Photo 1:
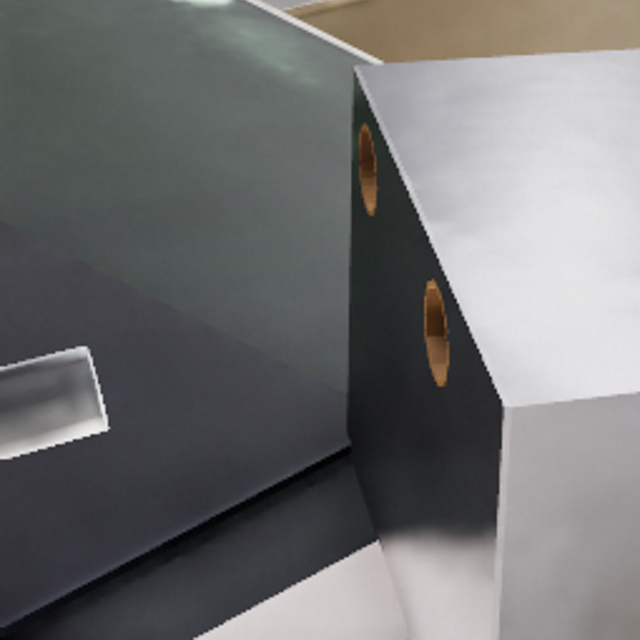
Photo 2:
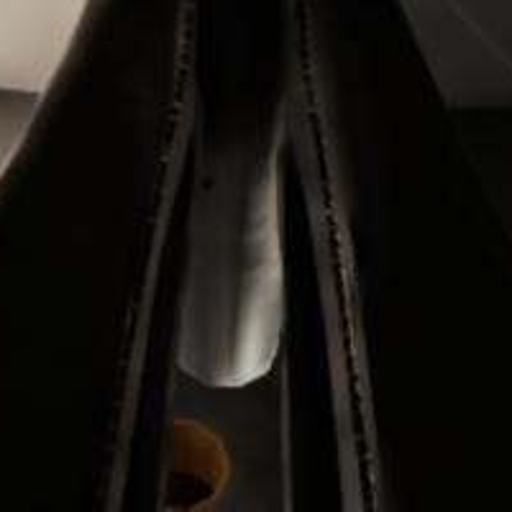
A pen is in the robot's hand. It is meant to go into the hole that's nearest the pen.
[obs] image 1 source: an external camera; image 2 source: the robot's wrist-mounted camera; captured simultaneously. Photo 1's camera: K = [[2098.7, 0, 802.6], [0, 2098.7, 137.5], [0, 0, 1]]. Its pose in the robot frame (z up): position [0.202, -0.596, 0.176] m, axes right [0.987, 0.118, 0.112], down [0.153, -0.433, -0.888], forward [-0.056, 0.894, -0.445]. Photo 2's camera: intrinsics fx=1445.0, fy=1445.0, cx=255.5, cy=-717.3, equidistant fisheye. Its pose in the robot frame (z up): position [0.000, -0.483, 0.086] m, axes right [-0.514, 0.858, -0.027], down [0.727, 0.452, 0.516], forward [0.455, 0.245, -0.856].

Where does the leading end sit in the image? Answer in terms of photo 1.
[97, 387]

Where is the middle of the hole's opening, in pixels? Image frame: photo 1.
[436, 333]

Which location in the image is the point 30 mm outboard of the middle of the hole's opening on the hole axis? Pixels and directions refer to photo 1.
[153, 363]

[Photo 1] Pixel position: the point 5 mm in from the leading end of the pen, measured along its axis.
[48, 400]

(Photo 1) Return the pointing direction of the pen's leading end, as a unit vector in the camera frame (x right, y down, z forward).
[0.93, -0.24, 0.29]

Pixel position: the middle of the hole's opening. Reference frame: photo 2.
[175, 466]

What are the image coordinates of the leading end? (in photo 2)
[224, 344]

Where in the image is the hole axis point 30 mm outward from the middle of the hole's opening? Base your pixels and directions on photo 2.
[175, 405]

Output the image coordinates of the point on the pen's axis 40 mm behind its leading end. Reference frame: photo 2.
[240, 96]

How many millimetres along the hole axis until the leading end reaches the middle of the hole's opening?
35.4 mm

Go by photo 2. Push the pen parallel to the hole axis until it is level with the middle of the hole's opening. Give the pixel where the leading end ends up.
[214, 427]

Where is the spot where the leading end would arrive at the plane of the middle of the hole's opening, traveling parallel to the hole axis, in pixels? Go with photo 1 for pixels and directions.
[426, 351]

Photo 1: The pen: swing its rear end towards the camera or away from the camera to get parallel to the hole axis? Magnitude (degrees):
towards, 5.7°

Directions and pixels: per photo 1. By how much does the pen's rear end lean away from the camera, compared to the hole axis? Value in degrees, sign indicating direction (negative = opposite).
5.7

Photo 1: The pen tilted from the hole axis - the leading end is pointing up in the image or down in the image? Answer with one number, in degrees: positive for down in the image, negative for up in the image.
-9.5

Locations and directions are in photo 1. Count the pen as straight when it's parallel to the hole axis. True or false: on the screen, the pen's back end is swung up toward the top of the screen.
False

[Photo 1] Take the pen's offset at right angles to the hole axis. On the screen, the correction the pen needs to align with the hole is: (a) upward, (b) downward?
(a) upward

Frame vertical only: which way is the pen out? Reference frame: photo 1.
Toward the bottom

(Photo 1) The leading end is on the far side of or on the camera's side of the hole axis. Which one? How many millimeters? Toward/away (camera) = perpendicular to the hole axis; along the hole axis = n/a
far side, 6.2 mm

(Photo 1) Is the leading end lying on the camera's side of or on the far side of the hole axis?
far side
